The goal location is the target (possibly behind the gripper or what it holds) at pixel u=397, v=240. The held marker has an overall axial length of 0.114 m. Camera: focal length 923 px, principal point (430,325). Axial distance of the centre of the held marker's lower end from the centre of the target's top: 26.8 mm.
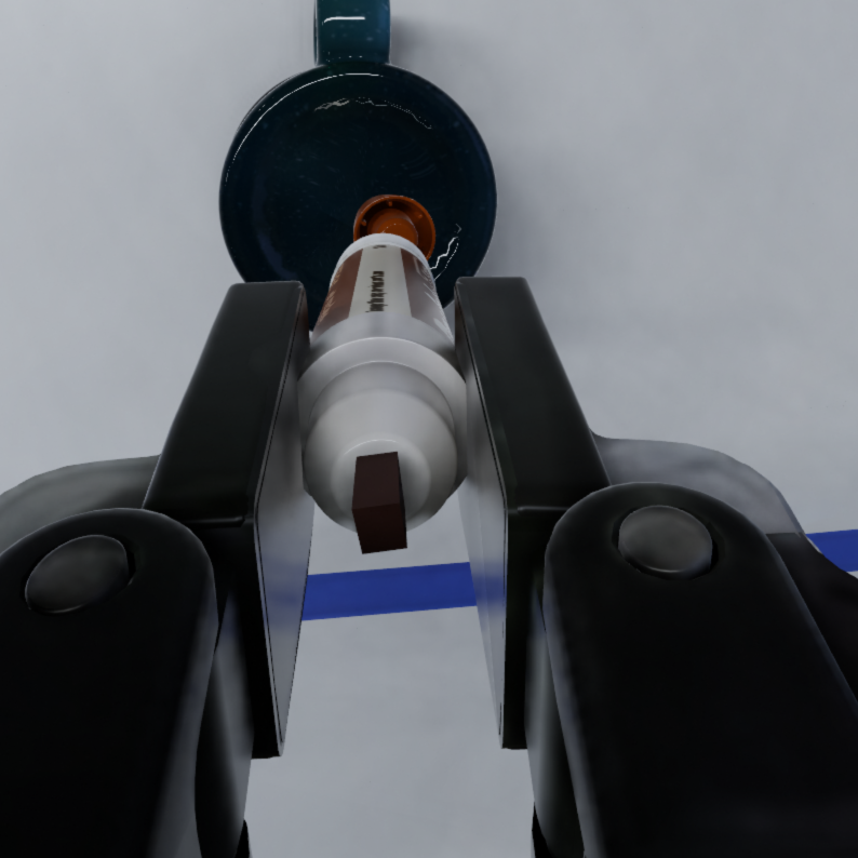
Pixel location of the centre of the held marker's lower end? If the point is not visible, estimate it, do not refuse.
(382,281)
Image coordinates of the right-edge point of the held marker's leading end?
(431,281)
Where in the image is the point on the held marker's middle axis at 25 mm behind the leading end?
(382,304)
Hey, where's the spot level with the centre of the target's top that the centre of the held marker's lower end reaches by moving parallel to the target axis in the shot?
(370,260)
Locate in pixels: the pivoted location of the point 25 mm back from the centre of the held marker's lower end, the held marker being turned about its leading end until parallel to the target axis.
(398,307)
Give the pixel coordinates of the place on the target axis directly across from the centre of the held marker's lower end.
(414,257)
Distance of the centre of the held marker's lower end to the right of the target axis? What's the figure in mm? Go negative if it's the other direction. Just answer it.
-5.8
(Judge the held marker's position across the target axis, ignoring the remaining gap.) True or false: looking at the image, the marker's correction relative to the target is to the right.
True
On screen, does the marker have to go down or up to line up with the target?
Up
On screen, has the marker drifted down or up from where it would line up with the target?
Down
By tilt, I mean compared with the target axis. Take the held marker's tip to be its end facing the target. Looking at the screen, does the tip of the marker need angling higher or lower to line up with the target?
Higher
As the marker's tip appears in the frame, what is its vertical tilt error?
Tip tilted down
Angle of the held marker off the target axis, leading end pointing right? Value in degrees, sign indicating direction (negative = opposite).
6
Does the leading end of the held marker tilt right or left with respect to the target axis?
Right
